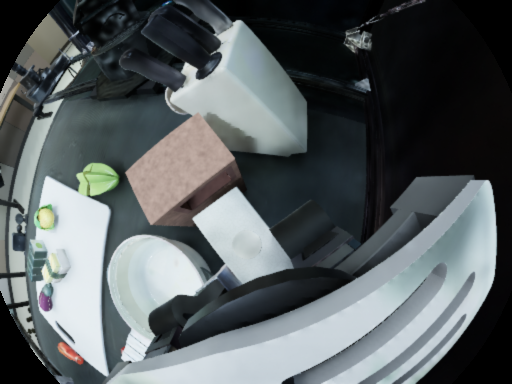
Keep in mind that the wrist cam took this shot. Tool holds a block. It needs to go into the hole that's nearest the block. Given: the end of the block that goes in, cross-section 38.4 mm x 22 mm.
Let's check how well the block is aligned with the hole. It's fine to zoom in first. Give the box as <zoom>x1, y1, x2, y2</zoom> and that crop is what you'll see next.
<zoom>120, 120, 290, 290</zoom>
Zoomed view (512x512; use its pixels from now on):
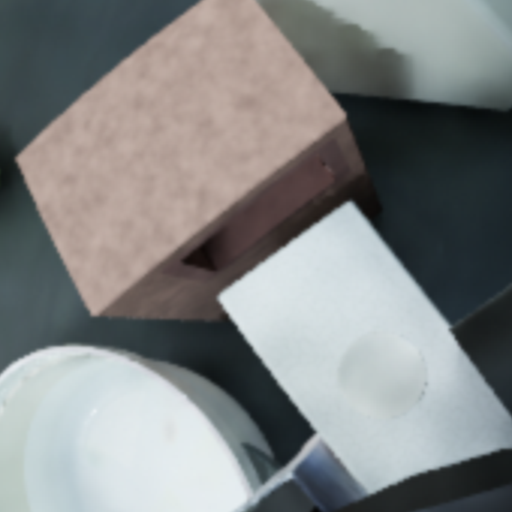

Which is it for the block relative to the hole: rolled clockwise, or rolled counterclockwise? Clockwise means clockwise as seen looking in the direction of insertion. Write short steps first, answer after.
Across its leading end, its midline runs from x=225, y=301 to x=350, y=210
Matched to the hole, that would run from x=228, y=302 to x=349, y=207
So it's rolled about 10° clockwise
Answer: clockwise

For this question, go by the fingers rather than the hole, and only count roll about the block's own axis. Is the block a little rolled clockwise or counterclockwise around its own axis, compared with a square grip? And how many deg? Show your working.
Across its leading end, its midline runs from x=225, y=301 to x=350, y=210
Square in the fingers, that would run from x=231, y=302 to x=348, y=206
So it's rolled about 15° clockwise
Answer: clockwise, 15°

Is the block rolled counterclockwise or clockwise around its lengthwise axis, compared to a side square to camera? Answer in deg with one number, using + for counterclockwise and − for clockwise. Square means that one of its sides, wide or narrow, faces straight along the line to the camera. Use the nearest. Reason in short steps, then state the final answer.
Across its leading end, its midline runs from x=225, y=301 to x=350, y=210
Square to the camera, that would run from x=226, y=302 to x=350, y=209
So it's rolled about 2° clockwise
Answer: -2
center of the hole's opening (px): x=262, y=217
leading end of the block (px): x=288, y=255
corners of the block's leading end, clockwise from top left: x=215, y=295, x=351, y=197, x=349, y=221, x=233, y=306
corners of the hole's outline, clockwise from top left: x=178, y=262, x=319, y=152, x=336, y=179, x=216, y=272
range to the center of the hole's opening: 14.1 cm
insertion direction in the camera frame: [-0.61, -0.78, 0.16]
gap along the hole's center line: 11.0 mm
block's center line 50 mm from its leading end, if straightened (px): x=412, y=421
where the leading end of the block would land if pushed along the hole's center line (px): x=263, y=220
